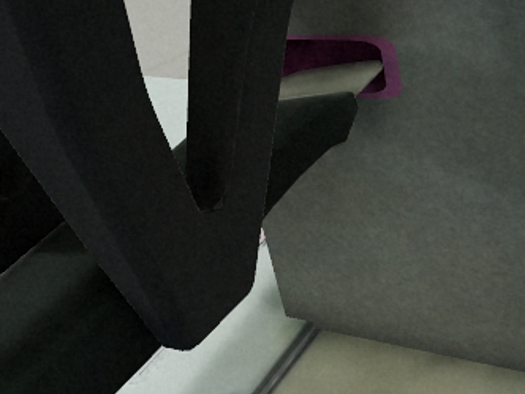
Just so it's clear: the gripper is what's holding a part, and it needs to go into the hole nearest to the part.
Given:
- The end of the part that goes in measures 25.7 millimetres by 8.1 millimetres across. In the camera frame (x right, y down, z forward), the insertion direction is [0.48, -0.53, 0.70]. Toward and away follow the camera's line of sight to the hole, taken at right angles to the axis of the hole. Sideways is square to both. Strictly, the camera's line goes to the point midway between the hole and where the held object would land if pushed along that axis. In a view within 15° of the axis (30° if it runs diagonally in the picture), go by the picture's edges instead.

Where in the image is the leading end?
[337, 66]
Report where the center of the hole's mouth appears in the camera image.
[312, 65]
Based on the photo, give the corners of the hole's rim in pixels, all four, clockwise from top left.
[242, 38], [379, 40], [388, 94], [254, 87]
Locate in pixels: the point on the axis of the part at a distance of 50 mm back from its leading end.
[167, 223]
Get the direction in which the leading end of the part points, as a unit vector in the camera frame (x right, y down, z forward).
[0.49, -0.50, 0.71]
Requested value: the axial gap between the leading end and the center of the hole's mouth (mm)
2.4 mm
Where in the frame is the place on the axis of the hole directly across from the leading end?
[306, 71]
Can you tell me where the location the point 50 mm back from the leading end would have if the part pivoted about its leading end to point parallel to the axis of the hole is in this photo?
[171, 232]
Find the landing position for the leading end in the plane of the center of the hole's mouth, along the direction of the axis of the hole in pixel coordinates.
[343, 59]
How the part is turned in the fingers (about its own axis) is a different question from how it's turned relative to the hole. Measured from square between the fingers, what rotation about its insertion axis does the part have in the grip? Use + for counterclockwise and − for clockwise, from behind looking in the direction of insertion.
6°
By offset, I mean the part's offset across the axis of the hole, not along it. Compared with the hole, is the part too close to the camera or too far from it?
Too close
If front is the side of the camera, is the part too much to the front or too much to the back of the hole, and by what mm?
Too much to the front, 5.7 mm.
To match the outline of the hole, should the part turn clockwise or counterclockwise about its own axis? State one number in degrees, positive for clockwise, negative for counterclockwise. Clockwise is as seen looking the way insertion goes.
10
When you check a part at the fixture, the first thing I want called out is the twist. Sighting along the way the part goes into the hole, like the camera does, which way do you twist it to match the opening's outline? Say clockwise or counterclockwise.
clockwise
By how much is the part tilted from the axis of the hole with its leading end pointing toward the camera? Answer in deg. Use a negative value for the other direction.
-1
